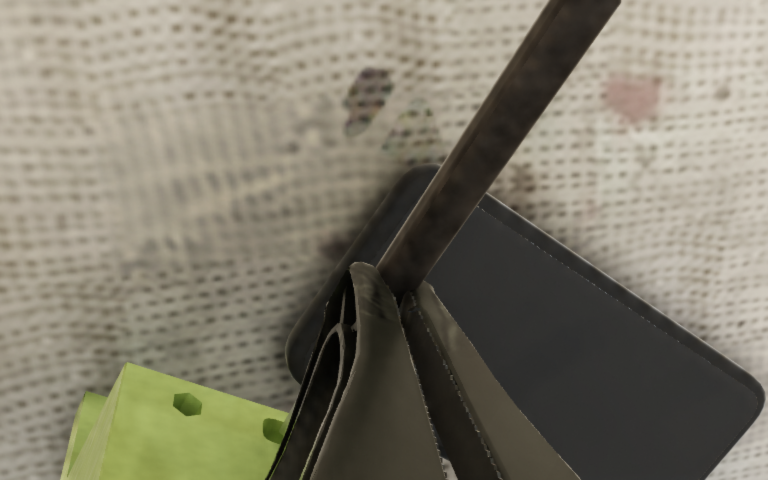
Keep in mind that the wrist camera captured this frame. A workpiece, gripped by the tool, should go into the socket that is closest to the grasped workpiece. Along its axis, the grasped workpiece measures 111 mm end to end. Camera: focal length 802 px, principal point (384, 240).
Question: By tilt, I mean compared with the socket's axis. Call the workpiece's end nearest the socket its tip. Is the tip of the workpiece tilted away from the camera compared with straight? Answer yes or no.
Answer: yes
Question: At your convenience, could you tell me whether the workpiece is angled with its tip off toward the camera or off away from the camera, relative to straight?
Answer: Away
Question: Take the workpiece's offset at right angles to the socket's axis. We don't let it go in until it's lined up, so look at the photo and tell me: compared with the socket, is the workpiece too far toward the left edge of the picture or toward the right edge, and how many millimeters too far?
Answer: Toward the right edge, 2 mm
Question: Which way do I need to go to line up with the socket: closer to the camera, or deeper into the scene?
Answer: Deeper into the scene.
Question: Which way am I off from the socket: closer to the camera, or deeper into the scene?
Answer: Closer to the camera.
